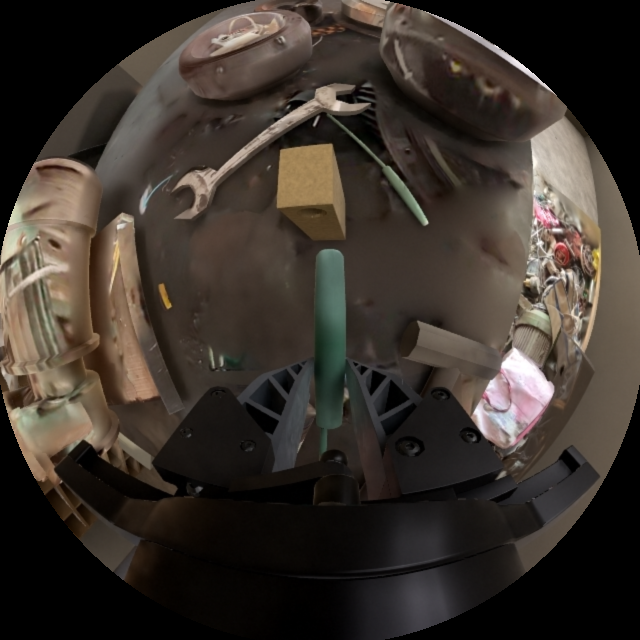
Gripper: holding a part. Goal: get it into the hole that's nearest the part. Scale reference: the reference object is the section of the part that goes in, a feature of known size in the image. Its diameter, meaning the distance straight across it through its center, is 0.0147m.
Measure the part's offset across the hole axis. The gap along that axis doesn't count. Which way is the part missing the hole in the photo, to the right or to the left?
It's missing it to the right.

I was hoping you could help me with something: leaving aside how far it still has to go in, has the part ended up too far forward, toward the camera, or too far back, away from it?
forward

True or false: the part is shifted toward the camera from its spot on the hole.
True

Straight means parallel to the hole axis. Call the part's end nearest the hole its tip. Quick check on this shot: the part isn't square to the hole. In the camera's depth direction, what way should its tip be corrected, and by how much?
Toward the camera, 8°
